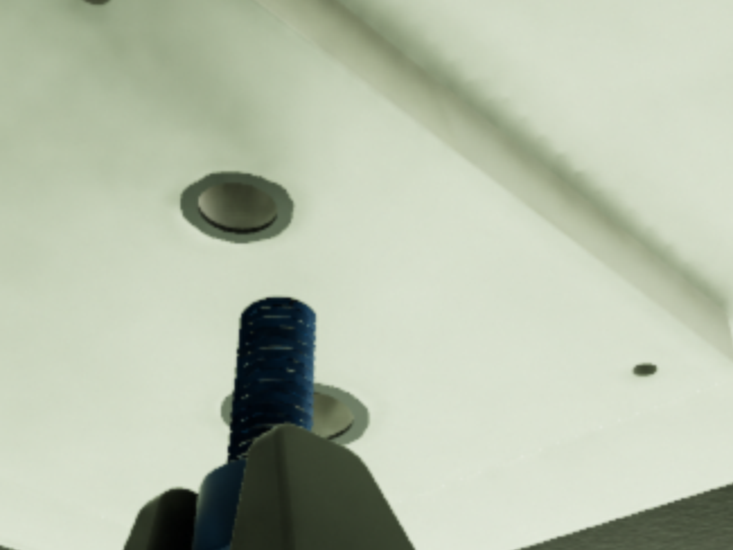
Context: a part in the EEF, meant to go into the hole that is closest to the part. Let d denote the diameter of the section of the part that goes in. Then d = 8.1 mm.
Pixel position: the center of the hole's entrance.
(237, 209)

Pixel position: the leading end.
(278, 317)

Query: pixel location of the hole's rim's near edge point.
(239, 183)

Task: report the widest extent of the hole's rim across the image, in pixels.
80

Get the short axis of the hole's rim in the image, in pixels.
50

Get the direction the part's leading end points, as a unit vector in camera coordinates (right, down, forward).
[0.00, -0.75, 0.66]

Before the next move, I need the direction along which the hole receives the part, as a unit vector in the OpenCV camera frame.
[0.03, -0.78, 0.63]

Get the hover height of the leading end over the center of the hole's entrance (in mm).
13

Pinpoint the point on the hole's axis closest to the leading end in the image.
(224, 303)

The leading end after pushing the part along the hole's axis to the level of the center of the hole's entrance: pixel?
(287, 222)

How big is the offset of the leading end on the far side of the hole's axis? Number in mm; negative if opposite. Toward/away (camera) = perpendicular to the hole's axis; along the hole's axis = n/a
1

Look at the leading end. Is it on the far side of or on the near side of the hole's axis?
Far side

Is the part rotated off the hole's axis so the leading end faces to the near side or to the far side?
Far side

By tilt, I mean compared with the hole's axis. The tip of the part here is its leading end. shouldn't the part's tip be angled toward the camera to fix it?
yes

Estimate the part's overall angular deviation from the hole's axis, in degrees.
3
